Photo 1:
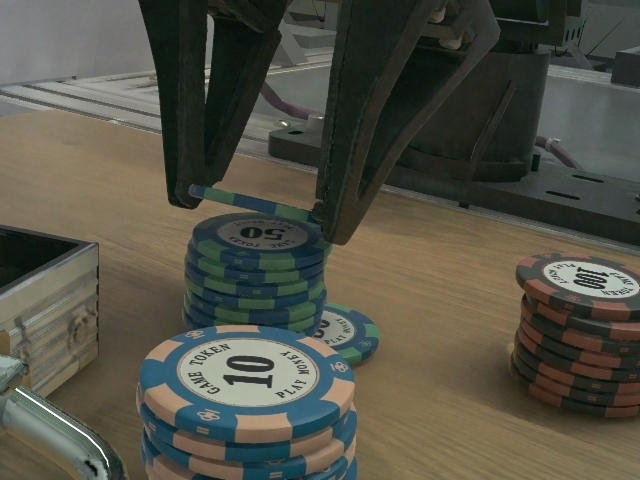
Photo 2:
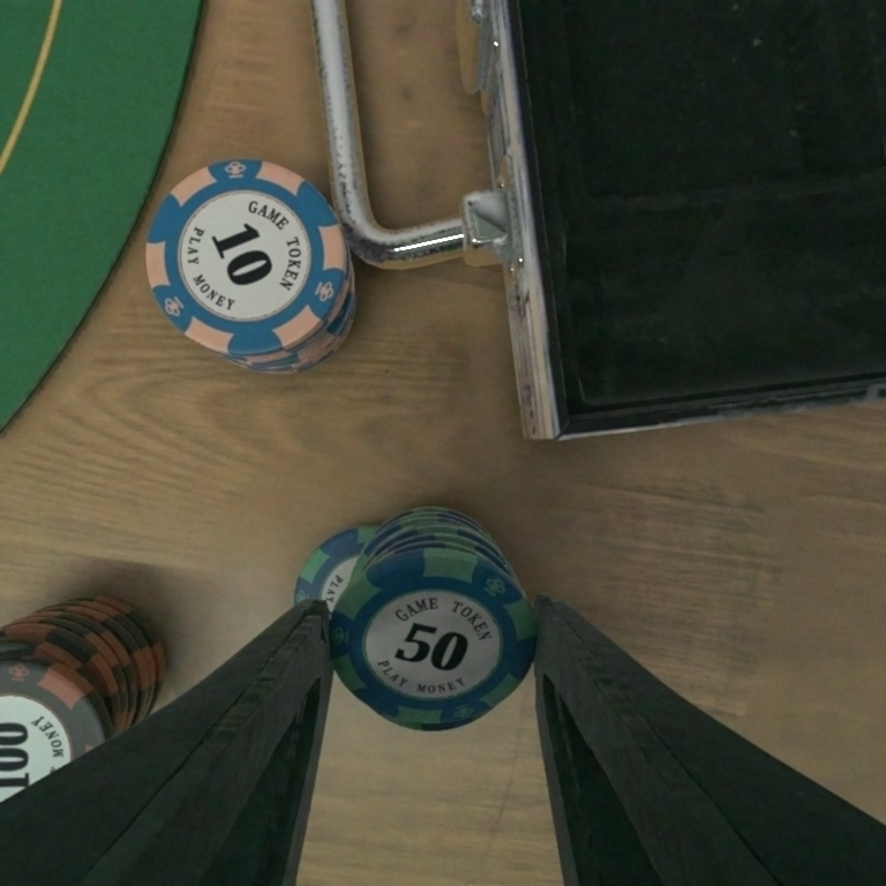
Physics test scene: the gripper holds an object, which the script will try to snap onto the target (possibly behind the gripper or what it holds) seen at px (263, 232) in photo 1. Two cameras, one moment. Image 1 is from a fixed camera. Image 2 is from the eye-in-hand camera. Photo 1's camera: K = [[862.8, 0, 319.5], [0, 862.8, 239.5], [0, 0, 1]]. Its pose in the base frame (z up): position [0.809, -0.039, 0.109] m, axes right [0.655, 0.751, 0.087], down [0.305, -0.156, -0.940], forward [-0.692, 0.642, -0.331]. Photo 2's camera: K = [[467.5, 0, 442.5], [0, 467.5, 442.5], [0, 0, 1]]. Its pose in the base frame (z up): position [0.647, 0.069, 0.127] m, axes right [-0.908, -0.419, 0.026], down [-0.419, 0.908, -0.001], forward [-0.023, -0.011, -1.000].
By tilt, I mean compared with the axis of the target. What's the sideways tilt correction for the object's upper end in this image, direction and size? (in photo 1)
Left, 9°
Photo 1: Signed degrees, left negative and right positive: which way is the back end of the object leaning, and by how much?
+9°
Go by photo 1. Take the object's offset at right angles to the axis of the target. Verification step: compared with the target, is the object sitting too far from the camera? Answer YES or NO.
NO
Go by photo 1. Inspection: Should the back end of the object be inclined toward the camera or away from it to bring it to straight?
The back end should be inclined 18° toward the camera.
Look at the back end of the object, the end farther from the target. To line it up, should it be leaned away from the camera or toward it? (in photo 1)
Toward it
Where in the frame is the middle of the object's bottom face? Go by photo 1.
[259, 211]
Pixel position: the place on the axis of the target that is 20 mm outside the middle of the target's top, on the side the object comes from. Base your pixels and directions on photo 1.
[268, 164]
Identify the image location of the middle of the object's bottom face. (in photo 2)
[432, 634]
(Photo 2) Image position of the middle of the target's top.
[433, 638]
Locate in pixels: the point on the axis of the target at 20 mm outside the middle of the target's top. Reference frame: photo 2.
[434, 688]
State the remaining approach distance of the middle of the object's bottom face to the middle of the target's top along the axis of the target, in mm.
7.2 mm
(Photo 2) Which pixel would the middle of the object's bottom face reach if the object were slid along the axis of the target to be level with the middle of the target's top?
[432, 620]
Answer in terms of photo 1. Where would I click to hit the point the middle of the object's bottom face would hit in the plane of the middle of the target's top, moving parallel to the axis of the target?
[257, 236]
